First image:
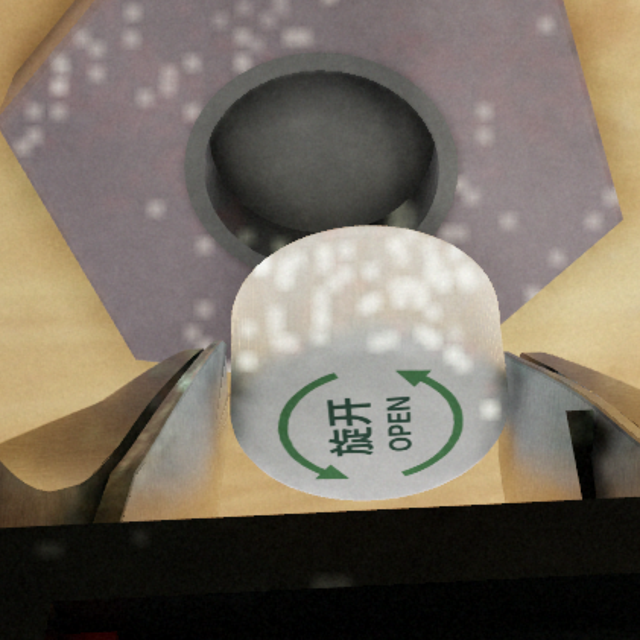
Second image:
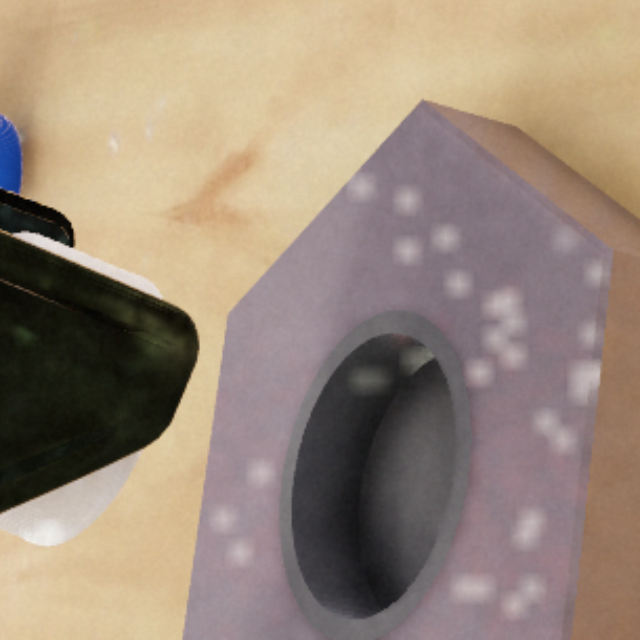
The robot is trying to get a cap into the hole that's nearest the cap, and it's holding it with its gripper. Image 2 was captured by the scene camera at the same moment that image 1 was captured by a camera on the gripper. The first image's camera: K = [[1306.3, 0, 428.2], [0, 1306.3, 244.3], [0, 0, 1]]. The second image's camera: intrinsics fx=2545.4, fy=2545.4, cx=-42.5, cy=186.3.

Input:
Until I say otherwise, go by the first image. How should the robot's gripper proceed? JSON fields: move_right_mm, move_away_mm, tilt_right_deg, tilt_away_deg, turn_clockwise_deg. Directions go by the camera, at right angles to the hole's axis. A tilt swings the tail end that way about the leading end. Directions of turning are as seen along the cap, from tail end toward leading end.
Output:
{"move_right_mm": -5.2, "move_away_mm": 0.7, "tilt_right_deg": -1, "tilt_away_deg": -9, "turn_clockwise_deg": 0}
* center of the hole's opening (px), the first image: (322, 175)
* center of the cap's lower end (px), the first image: (366, 321)
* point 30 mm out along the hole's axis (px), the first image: (320, 313)
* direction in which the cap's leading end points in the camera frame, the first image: [-0.07, -0.70, 0.71]
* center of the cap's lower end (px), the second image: (88, 409)
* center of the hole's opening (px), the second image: (369, 474)
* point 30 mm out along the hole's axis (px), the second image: (129, 421)
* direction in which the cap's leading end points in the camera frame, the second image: [0.85, 0.37, 0.37]
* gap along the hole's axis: 32.4 mm
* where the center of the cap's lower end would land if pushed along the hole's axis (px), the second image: (345, 466)
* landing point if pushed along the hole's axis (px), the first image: (360, 170)

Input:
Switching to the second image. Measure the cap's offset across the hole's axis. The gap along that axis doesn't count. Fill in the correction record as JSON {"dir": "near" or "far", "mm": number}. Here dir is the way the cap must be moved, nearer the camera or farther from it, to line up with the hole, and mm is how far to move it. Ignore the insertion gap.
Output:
{"dir": "near", "mm": 5.2}

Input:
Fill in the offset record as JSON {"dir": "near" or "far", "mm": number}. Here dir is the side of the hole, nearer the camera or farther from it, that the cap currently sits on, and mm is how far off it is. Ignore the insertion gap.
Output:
{"dir": "far", "mm": 5.2}
